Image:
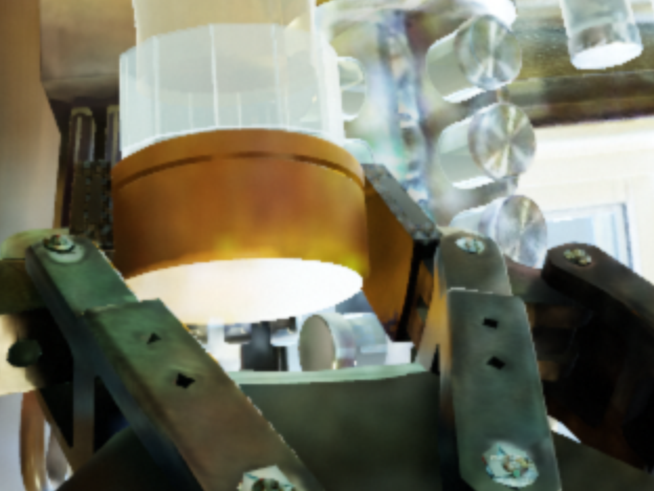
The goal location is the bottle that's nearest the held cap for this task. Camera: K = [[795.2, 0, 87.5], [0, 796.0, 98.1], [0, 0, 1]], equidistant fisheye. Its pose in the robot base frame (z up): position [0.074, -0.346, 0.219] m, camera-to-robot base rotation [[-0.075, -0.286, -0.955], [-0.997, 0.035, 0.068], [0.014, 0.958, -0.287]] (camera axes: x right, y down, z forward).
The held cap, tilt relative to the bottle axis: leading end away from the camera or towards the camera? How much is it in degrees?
13 degrees away
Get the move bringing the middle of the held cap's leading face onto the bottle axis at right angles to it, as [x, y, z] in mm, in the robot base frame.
[-2.5, -0.4, 0.0]
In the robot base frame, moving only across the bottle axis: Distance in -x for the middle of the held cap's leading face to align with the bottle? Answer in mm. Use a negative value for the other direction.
2
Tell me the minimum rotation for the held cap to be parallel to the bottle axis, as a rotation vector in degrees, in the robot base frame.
[1, -13, 0]
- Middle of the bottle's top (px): (231, 154)
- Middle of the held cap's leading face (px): (232, 185)
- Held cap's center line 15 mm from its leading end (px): (236, 254)
